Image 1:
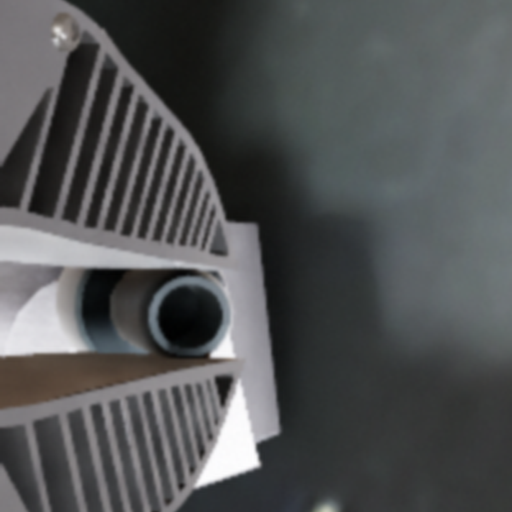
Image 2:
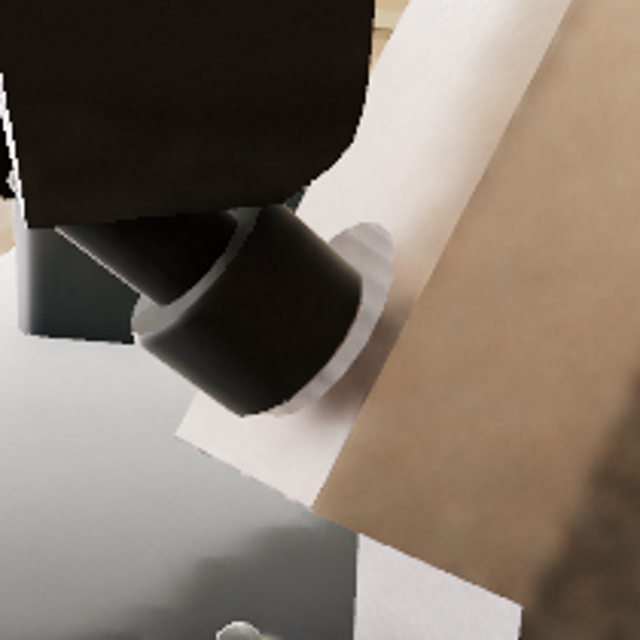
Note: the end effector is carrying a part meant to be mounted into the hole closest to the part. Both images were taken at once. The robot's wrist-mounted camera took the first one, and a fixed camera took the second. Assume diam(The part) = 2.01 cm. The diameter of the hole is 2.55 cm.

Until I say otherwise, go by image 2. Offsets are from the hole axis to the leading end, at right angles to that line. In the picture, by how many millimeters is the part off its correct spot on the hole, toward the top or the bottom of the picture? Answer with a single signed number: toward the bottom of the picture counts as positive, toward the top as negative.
+3.9 mm
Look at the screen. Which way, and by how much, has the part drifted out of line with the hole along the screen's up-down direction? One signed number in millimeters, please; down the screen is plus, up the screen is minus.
+3.9 mm
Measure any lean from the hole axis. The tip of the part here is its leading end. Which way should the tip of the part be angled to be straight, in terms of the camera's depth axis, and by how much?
Away from the camera, 3°
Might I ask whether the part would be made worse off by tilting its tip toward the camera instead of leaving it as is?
Yes
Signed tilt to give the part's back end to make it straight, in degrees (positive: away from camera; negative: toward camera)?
-3°
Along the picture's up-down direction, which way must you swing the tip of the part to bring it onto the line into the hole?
Upward
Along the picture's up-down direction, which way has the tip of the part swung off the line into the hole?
Downward
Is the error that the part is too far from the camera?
No
